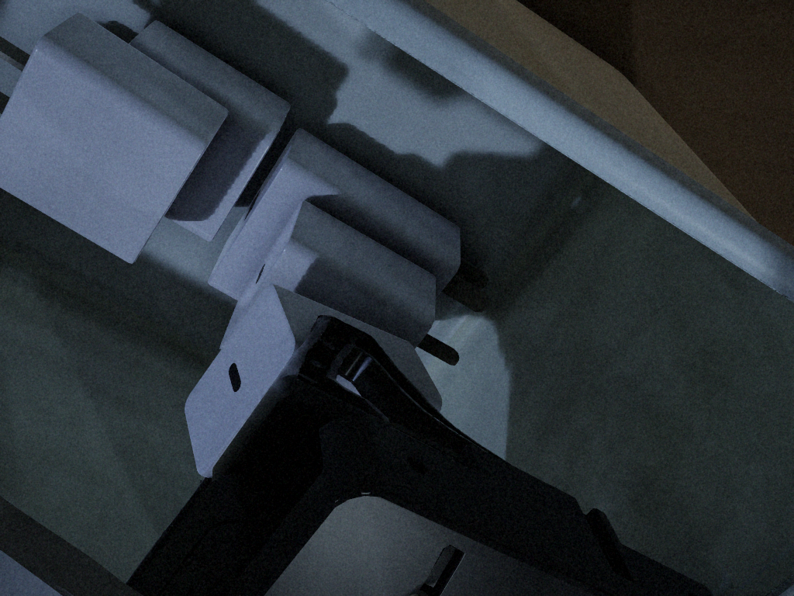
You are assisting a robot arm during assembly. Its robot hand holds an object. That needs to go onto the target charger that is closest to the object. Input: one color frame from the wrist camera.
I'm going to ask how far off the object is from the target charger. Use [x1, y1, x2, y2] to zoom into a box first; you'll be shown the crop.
[0, 126, 470, 596]
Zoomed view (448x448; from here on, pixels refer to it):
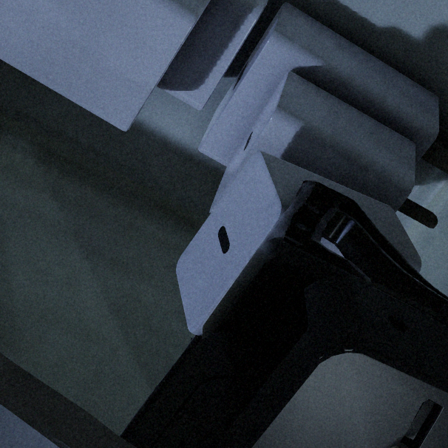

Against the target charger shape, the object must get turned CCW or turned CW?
CCW

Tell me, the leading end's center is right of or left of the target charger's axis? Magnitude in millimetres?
4.5 mm left

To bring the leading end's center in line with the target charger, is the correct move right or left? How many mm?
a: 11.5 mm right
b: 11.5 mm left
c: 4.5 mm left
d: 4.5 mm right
d

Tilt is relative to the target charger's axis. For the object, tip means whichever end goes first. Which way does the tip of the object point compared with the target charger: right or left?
Left

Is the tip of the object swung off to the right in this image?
No.
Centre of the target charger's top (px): [309, 203]
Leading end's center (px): [284, 232]
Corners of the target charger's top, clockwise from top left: [273, 112], [414, 191], [340, 284], [207, 215]
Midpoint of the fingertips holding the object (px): [278, 265]
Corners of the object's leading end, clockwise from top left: [256, 146], [389, 203], [308, 305], [174, 262]
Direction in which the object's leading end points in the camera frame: [-0.32, -0.56, 0.76]
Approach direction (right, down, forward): [0.05, -0.52, 0.86]
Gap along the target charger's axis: 14.1 mm
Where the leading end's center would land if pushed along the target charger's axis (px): [292, 201]
